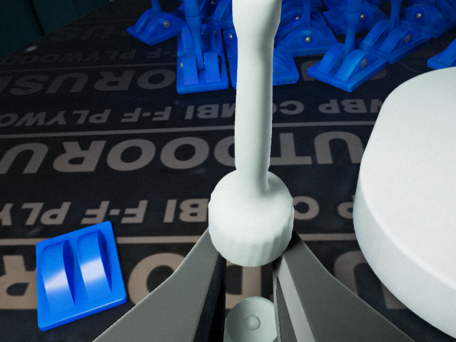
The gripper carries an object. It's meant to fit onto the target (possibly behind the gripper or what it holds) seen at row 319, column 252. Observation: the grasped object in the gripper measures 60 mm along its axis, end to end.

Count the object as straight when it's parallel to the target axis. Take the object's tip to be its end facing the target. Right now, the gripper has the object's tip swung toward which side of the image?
Left

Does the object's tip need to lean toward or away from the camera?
It needs to lean toward the camera.

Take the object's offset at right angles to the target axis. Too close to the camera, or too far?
Too far.

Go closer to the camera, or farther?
Closer.

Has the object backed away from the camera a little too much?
Yes

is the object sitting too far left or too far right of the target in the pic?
too far right

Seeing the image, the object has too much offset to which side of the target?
The right

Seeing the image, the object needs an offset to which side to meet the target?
The left
